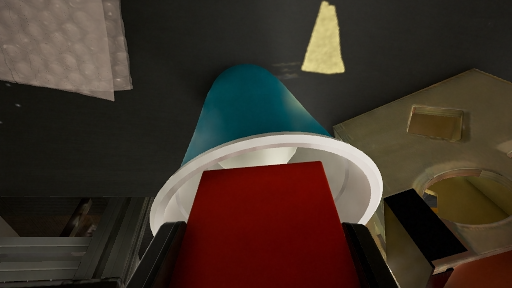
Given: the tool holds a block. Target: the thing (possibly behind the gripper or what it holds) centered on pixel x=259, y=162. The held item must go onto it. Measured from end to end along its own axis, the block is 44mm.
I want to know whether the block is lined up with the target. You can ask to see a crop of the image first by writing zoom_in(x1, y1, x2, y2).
zoom_in(150, 48, 390, 288)
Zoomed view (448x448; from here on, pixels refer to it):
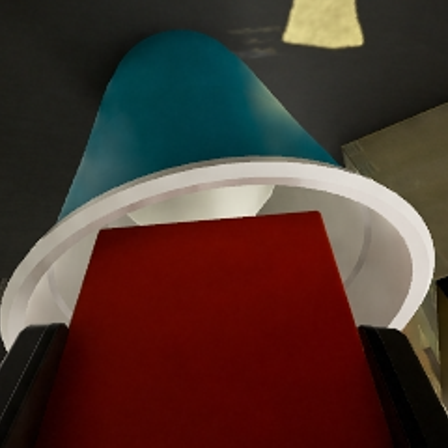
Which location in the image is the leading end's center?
(218, 286)
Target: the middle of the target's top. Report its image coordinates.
(203, 213)
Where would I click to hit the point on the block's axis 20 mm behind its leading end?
(219, 374)
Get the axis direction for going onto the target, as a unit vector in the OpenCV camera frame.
[-0.13, -0.63, 0.77]
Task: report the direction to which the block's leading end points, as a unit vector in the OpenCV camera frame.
[0.03, -0.62, 0.79]
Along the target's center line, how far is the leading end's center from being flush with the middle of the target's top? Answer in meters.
0.0367 m
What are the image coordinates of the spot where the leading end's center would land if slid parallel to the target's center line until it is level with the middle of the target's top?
(197, 184)
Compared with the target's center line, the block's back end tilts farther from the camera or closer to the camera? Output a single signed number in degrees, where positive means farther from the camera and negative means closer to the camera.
-3
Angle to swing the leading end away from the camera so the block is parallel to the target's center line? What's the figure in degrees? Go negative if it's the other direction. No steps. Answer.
-3
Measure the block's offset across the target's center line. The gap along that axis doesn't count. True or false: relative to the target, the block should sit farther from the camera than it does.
True
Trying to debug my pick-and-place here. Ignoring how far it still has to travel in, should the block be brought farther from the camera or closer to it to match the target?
Farther
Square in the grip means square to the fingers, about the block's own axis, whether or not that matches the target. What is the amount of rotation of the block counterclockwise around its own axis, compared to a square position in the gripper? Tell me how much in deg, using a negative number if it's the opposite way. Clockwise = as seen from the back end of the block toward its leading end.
6
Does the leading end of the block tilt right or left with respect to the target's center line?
Right
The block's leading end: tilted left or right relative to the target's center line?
Right
